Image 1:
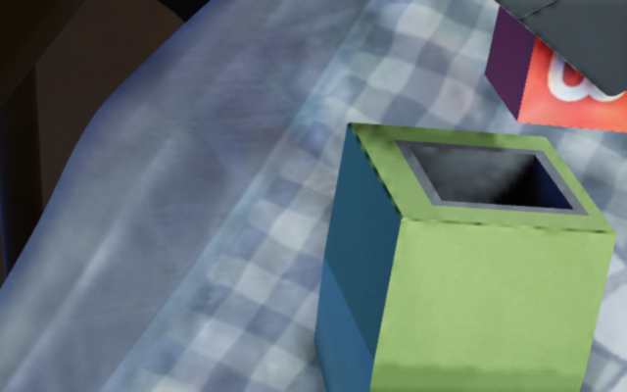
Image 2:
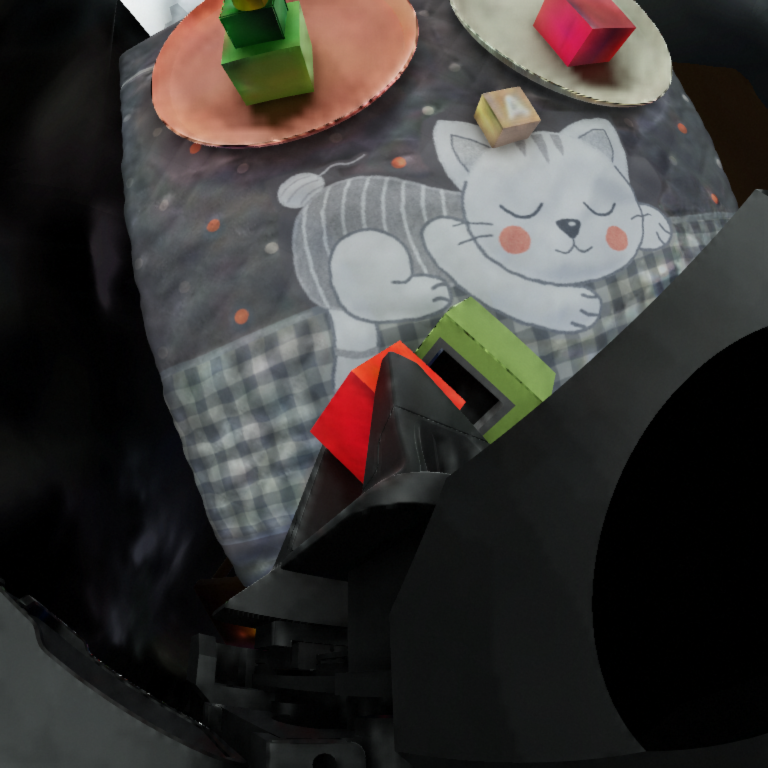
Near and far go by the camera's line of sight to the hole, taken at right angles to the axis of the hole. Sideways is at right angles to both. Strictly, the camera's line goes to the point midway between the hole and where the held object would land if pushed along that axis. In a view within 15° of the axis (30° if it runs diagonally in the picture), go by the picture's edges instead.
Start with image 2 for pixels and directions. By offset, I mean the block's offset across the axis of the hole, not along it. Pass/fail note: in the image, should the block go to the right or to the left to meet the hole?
To the right
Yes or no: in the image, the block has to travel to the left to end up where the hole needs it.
No
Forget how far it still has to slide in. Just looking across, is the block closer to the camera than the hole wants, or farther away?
closer
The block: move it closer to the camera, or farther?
Farther
